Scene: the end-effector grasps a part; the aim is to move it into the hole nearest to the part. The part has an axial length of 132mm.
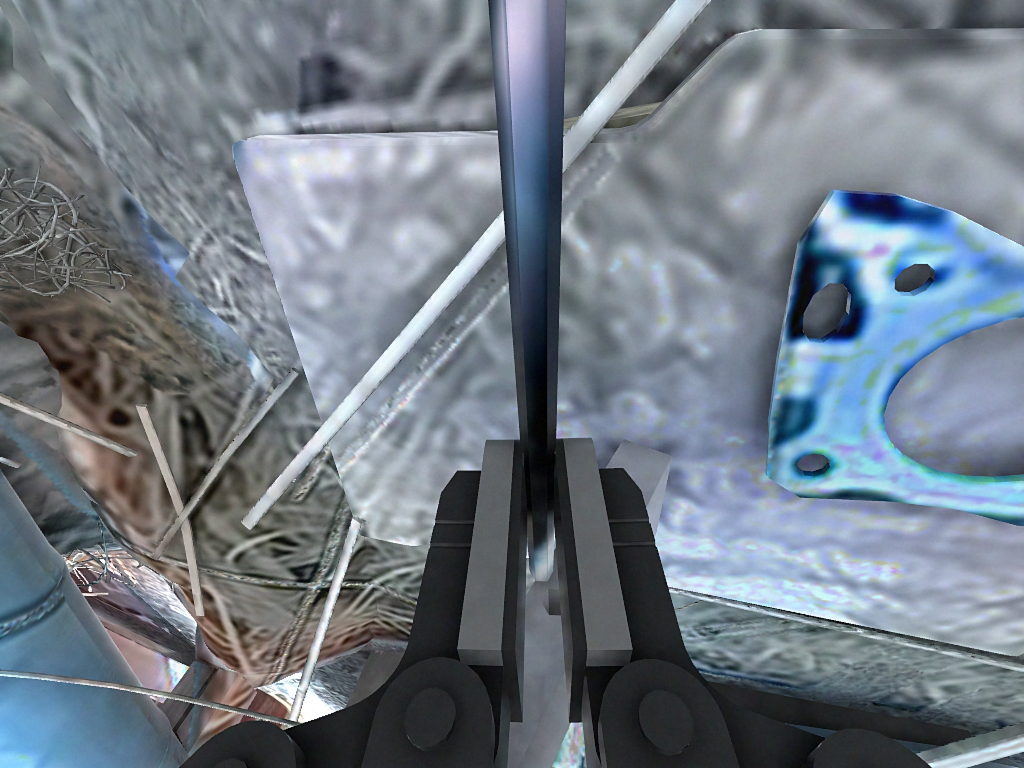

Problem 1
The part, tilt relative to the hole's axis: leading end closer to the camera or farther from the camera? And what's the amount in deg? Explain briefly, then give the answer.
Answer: Leading end at (541, 570)
50 mm back along its center line: (538, 458)
If it were straight, that would be at (535, 422)
The difference has a component of 33.0 px closer to the camera
At about 3.85 px/mm, that's 33.0 / 3.85 = 8.6 mm
Its tail end leans asin(8.6 / 50) = 10° that way, so its leading end points farther from the camera
Answer: farther, 10°
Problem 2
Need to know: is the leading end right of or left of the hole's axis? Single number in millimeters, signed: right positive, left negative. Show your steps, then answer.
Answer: Leading end at (541, 570), hole at (556, 602)
Gap along the axis ≈ 1.4 mm
Pushed straight in, it lands at (541, 573)
Its miss has a component of 14.3 px left
Scale that way ≈ 4.04 px/mm
Offset = 14.3 / 4.04 = 3.5 mm
Answer: -3.5
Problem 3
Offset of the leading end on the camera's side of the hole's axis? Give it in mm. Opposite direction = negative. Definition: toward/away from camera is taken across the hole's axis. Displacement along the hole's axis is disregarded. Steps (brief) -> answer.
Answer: Leading end at (541, 570), hole at (556, 602)
Gap along the axis ≈ 1.4 mm
Pushed straight in, it lands at (541, 573)
Its miss has a component of 28.0 px farther from the camera
Scale that way ≈ 3.84 px/mm
Offset = 28.0 / 3.84 = 7.3 mm
Answer: -7.3
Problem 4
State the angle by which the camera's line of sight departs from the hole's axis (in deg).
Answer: 28°
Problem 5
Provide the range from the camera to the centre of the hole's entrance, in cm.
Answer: 12.3 cm
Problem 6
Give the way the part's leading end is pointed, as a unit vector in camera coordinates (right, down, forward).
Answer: [0.06, 0.69, 0.73]
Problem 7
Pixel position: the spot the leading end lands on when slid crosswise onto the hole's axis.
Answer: (556, 599)
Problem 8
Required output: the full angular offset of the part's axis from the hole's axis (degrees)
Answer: 10°
